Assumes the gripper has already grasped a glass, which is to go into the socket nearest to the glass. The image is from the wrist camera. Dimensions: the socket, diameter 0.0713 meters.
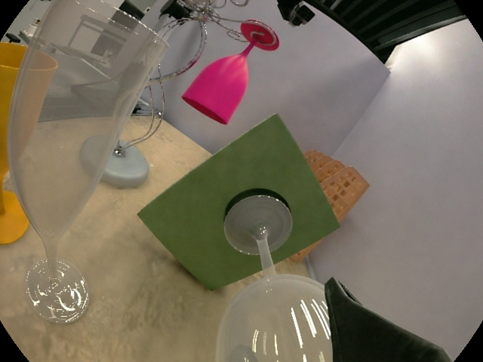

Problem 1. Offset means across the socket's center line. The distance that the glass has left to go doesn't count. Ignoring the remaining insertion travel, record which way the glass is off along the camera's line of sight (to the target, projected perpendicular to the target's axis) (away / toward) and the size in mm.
Away, 4.0 mm
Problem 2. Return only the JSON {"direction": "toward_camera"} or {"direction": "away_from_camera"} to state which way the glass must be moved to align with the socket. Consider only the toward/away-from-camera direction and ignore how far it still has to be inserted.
{"direction": "toward_camera"}
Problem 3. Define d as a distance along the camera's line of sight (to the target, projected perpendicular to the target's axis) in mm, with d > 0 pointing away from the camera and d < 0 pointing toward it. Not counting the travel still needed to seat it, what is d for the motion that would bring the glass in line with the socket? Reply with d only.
-4.0
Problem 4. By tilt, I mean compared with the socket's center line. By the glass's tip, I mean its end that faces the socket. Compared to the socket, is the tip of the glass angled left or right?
Left.
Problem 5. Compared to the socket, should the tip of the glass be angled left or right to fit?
Right.
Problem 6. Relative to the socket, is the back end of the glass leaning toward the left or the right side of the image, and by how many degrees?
Toward the right side, 5 degrees
